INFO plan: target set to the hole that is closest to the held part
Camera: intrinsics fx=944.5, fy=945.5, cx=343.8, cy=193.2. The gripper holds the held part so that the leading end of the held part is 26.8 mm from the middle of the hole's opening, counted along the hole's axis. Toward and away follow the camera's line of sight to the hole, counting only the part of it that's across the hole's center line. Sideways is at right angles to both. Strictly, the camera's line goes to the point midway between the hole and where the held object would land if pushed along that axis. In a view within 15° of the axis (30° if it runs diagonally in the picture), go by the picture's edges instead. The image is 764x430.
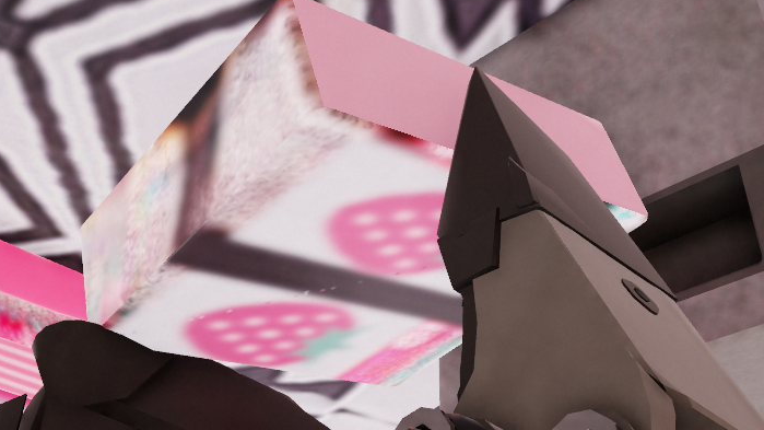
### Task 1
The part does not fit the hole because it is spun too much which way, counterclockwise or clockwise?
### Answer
counterclockwise
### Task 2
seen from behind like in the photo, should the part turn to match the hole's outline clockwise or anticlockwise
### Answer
clockwise
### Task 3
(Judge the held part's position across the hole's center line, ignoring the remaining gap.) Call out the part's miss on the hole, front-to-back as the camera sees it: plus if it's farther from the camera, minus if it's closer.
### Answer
-4 mm
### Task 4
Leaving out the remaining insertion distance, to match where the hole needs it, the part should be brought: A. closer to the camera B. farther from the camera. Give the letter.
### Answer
B
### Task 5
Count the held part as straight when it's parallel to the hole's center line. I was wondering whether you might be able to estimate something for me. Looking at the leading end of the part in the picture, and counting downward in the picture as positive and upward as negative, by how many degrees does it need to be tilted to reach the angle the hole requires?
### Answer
+8°
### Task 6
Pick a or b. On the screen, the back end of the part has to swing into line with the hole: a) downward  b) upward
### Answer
b
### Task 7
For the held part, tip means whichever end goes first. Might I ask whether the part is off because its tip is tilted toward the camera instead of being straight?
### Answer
No
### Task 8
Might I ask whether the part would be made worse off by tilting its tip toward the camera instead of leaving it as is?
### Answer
No
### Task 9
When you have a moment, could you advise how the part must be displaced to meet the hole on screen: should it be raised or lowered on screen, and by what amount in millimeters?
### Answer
Raised, 10 mm
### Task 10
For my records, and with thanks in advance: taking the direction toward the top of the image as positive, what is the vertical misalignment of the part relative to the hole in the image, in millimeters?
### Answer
-10 mm
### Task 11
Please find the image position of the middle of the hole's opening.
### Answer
(604, 270)
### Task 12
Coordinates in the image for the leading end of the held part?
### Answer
(494, 264)
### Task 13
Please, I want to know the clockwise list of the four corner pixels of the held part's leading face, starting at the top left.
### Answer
(369, 299), (604, 124), (653, 219), (394, 390)
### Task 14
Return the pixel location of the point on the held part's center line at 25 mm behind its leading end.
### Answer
(387, 226)
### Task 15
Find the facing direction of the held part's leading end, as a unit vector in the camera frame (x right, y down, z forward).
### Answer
[0.71, 0.27, 0.65]
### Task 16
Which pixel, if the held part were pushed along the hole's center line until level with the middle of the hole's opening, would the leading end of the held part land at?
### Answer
(589, 325)
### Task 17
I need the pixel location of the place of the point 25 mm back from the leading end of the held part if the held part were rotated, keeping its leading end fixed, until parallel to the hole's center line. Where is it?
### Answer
(387, 196)
